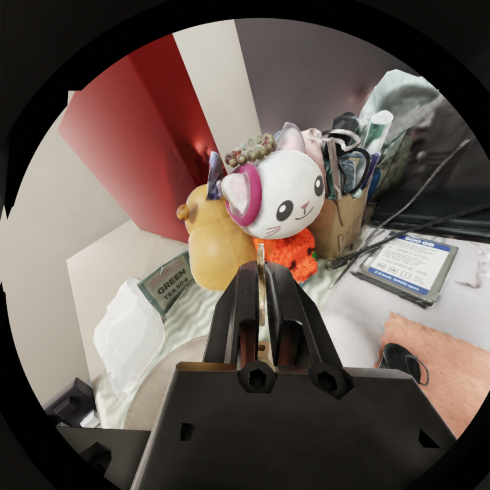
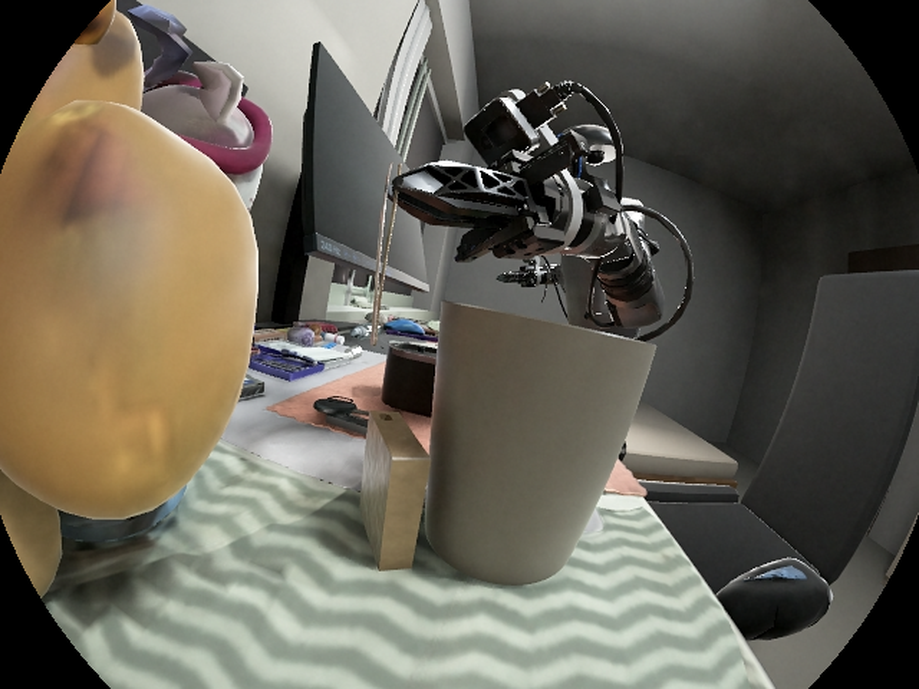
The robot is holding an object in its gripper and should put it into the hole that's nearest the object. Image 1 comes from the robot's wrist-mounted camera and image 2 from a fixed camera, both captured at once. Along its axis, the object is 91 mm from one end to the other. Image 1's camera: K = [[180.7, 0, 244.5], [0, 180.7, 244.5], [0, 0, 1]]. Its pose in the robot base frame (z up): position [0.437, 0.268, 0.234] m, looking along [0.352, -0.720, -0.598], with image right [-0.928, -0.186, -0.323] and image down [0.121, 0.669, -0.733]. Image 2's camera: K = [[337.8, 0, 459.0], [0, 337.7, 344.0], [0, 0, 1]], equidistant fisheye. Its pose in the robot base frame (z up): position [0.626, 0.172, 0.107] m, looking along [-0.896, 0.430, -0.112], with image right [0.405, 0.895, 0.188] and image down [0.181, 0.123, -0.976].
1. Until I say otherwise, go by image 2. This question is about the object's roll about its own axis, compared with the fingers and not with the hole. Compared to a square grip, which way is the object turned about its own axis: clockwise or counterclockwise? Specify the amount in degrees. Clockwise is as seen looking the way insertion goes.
Hard to tell from this view: somewhere between 19 degrees clockwise and 19 degrees counterclockwise. I'd look again from closer, or from another side.
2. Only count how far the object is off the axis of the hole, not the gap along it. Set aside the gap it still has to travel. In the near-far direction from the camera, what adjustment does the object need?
Move it nearer the camera.
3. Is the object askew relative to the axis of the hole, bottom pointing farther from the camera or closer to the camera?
closer
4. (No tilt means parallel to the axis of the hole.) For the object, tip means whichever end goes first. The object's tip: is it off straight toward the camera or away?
Toward, by 14°.
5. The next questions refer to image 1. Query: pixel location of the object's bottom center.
(261, 325)
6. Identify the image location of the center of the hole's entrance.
(261, 347)
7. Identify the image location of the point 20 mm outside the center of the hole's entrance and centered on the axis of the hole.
(255, 338)
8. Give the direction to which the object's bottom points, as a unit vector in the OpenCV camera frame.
[0.06, 0.76, 0.65]
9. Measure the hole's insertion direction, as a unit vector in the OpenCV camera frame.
[0.32, 0.73, 0.60]
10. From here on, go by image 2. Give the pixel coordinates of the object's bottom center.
(373, 345)
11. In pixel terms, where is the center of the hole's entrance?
(385, 417)
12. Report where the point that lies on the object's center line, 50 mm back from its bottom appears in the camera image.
(384, 235)
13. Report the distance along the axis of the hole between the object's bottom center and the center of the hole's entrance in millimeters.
28.6 mm
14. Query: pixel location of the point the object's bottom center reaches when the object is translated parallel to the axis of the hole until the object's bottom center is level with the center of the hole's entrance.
(364, 409)
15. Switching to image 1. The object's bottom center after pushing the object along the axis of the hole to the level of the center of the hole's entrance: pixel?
(269, 339)
